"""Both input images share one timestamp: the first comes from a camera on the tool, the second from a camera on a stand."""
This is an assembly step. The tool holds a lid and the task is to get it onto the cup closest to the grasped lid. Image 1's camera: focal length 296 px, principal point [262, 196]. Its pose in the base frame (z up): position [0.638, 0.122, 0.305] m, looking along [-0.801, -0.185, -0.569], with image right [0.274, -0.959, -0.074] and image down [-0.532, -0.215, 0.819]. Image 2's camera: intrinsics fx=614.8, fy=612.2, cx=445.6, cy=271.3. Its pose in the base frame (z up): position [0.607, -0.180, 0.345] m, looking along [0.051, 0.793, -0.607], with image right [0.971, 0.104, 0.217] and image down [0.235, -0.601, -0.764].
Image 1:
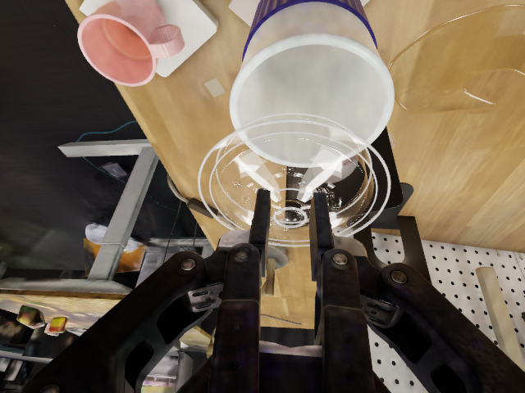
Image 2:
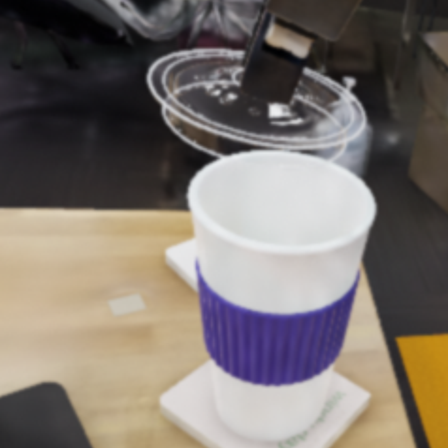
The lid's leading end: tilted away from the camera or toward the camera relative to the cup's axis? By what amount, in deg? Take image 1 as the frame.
Away, 5 deg
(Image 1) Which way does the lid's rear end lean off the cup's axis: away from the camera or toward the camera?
Toward
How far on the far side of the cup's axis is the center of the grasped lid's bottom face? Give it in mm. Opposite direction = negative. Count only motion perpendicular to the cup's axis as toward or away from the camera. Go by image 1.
13.2
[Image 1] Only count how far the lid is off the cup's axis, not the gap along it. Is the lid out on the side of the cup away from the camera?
Yes
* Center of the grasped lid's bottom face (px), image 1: [291, 177]
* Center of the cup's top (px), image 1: [308, 116]
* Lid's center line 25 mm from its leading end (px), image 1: [290, 214]
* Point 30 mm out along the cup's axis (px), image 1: [309, 156]
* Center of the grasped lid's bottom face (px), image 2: [259, 123]
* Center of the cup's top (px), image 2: [285, 194]
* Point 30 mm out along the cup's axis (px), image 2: [289, 141]
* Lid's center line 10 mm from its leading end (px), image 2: [262, 103]
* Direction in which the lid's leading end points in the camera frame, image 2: [-0.30, 0.77, 0.57]
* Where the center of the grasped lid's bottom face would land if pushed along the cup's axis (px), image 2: [257, 183]
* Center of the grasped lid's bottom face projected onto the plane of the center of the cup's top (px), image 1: [292, 134]
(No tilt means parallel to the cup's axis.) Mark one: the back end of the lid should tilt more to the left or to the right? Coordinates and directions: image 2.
left
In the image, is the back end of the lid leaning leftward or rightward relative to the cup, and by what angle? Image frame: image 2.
Rightward, 5°
